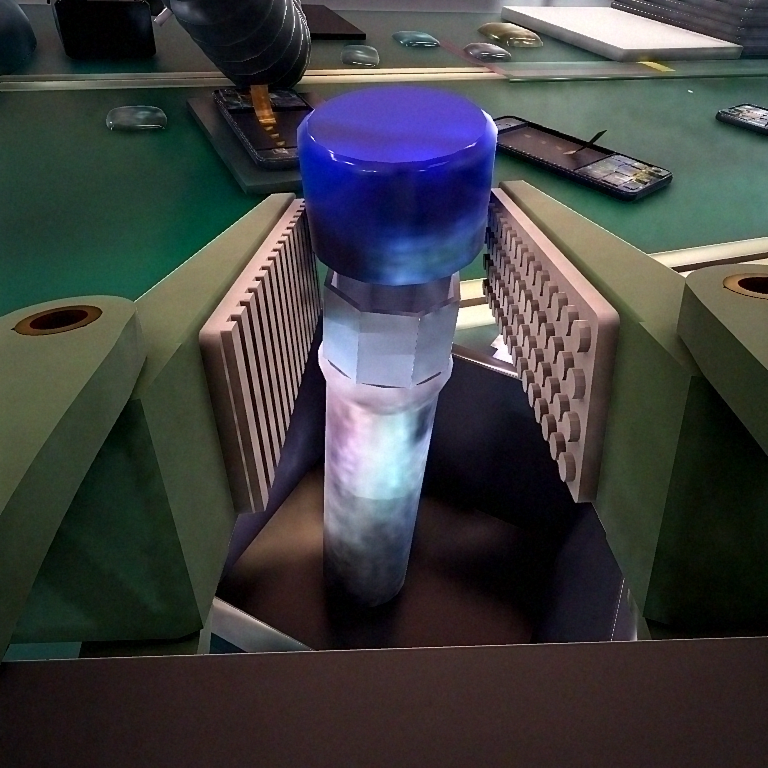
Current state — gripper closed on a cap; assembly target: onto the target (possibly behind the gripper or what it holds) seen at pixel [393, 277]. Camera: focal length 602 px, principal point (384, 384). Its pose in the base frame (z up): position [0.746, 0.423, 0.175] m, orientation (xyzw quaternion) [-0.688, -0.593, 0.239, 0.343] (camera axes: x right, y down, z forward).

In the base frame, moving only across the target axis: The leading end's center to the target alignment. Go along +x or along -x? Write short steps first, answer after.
Move right ≈ 0.3 mm, along [0.24, 0.97, 0.00]
Move farther from the camera ≈ -2.2 mm, along [-0.97, 0.24, 0.00]
x: 0.3 × 0.24 + -2.2 × -0.97 = 2.2 mm
So: +x

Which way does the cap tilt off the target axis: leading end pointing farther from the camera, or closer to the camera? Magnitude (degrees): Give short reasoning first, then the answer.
If it were straight, the cap would be seen about 64° from end-on
It's seen about 58° from end-on
Its upper end leans 64 - 58 = 6° closer to the camera, so its leading end points farther from the camera
So: 6° farther

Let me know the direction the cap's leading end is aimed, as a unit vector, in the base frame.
[-0.08, 0.11, -0.99]

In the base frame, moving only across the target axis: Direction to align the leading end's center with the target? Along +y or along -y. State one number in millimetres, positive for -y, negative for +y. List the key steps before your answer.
Move right ≈ 0.3 mm, along [0.24, 0.97, 0.00]
Move farther from the camera ≈ -2.2 mm, along [-0.97, 0.24, 0.00]
y: 0.3 × 0.97 + -2.2 × 0.24 = -0.2 mm
So: 0.2

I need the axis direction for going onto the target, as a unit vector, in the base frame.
[0.00, 0.00, -1.00]

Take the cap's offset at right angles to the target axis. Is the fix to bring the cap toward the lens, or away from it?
Toward the lens, 2.2 mm.

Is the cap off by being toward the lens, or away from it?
Away from the lens, 2.2 mm.

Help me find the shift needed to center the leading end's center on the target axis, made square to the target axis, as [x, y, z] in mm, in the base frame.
[2.2, -0.3, 0.0]

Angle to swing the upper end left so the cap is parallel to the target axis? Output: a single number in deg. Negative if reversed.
-5
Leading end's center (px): (397, 231)
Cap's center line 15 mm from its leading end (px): (396, 158)
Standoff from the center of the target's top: 8.9 mm
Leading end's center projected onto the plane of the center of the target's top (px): (393, 271)
